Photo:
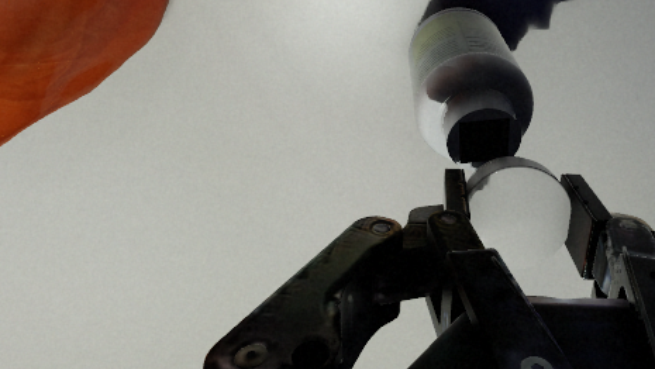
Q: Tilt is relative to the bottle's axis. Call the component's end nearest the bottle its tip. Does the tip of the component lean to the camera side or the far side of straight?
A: It leans to the far side, by 21°.

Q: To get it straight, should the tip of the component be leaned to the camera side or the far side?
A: Lean it 21° to the camera side.

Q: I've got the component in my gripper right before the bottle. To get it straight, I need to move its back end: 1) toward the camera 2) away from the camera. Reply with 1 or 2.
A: 2

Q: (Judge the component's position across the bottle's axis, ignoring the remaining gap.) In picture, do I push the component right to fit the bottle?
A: No

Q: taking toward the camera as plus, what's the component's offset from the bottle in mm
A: -10.6 mm

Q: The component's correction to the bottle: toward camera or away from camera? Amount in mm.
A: Toward camera, 10.6 mm.
